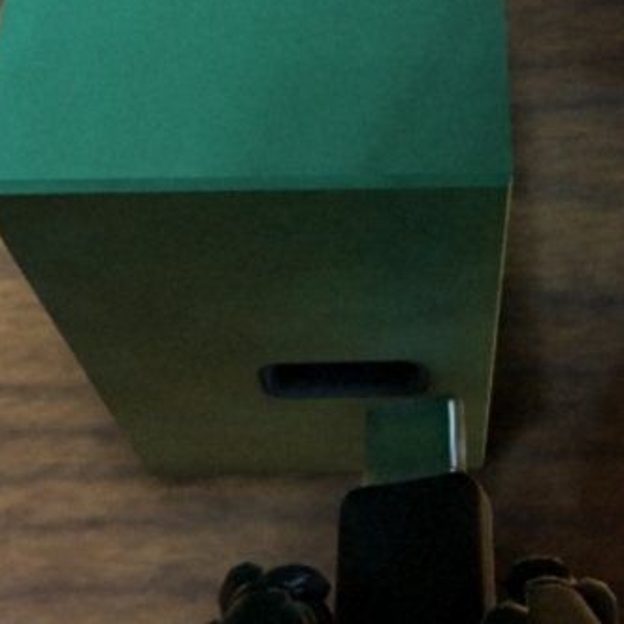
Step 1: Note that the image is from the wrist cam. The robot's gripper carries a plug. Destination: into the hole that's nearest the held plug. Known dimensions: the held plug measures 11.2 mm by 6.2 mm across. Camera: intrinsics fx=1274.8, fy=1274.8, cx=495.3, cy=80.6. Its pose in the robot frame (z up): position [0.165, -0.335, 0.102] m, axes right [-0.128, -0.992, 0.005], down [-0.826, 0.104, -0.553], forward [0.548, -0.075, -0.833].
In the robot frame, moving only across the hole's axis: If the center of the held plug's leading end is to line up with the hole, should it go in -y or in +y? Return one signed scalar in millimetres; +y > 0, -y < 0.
5.8
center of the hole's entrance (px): (344, 380)

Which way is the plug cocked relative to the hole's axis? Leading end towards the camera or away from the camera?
away

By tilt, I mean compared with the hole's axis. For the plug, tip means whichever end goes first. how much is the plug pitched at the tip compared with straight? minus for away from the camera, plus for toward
-10°
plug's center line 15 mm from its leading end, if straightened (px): (414, 597)
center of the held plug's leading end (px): (414, 401)
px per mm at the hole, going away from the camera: 4.3
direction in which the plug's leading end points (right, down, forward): [-0.05, -0.72, 0.69]

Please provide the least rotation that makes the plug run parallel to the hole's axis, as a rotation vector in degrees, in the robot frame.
[-1, -10, 0]
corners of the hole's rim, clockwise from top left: (261, 364), (421, 360), (422, 394), (272, 398)

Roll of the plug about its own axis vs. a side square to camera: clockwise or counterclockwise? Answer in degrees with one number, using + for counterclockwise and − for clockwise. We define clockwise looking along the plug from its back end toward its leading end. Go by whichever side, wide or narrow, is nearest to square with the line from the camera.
18
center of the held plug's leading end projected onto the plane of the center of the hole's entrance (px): (414, 372)

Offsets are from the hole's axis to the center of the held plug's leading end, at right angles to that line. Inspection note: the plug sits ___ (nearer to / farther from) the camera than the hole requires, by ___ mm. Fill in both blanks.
Nearer to, 1.7 mm

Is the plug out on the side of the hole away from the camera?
No

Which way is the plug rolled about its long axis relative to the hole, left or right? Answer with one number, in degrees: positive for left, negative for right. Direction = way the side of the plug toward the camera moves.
17

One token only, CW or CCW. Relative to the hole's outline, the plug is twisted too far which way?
CCW

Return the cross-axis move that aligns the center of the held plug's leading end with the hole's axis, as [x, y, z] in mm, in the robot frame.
[0.5, 5.8, -1.3]
